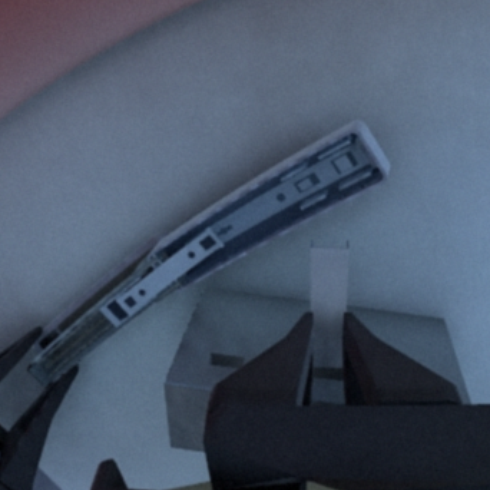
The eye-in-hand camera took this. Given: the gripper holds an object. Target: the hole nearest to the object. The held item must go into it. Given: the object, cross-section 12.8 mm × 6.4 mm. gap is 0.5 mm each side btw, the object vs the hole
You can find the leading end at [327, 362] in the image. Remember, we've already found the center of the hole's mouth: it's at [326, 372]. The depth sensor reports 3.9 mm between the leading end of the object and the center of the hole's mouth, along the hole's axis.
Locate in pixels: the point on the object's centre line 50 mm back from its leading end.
[329, 246]

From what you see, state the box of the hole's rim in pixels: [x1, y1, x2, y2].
[308, 365, 343, 381]

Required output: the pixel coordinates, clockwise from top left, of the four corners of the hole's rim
[309, 365], [343, 369], [343, 381], [308, 376]

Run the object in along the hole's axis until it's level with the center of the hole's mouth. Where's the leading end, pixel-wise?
[325, 370]

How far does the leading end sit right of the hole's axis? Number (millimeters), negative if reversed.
-0.3

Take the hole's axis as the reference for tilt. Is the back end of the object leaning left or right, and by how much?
Left, 7°

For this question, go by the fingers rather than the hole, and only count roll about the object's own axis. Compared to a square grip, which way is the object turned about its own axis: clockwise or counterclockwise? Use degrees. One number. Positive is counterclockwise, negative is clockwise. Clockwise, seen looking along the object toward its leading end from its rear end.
-1

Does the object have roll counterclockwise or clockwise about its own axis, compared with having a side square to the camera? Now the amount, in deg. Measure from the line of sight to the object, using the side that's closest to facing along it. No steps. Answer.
0°
